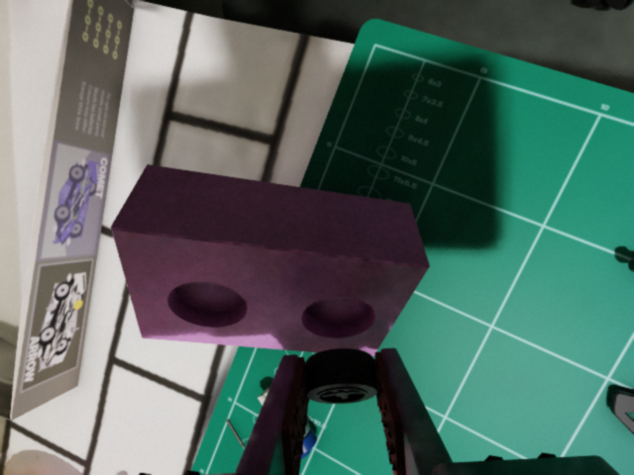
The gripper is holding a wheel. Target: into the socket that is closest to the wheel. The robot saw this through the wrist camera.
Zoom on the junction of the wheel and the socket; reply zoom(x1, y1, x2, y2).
zoom(290, 270, 440, 420)
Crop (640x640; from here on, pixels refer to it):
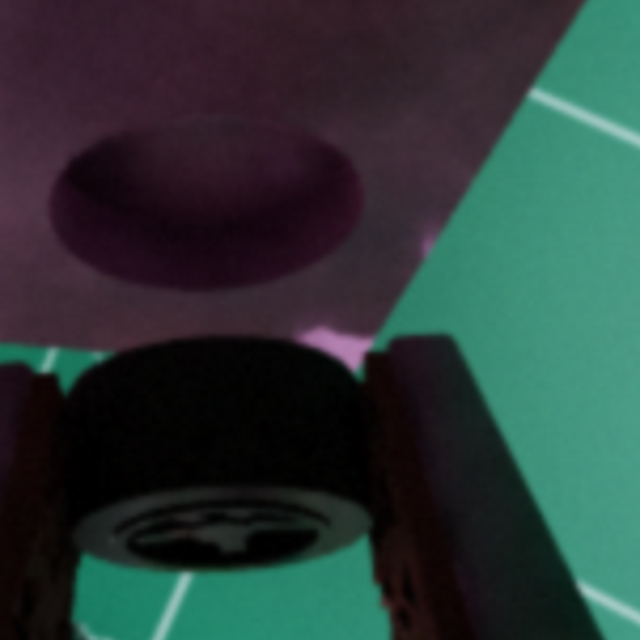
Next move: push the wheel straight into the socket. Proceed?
Not yet. Swing the wheel's back end 7° nearer to the camera, pivoting on its leading end. Move the wheel 6.9 mm nearer to the camera. Then guide it straight in.
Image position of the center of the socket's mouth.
(205, 209)
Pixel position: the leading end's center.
(211, 390)
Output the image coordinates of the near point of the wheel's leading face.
(207, 332)
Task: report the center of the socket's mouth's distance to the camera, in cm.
13.3 cm
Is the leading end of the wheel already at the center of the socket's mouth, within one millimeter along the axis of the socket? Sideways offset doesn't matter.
no
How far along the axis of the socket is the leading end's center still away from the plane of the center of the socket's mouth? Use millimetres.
12.6 mm
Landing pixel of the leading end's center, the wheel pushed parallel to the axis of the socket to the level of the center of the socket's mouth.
(203, 253)
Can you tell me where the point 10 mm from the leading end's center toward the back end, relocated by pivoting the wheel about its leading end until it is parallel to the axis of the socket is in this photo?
(219, 513)
